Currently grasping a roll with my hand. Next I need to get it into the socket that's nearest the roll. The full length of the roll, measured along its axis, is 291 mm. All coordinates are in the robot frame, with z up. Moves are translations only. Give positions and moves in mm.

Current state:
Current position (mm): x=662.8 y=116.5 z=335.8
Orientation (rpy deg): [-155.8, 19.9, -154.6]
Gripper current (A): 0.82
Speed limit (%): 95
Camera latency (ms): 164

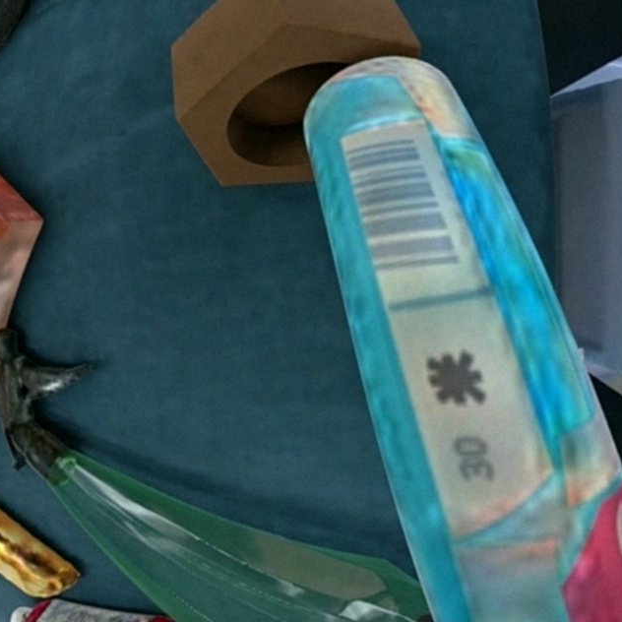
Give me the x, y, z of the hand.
x=662.8 y=116.5 z=335.8
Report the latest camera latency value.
164 ms
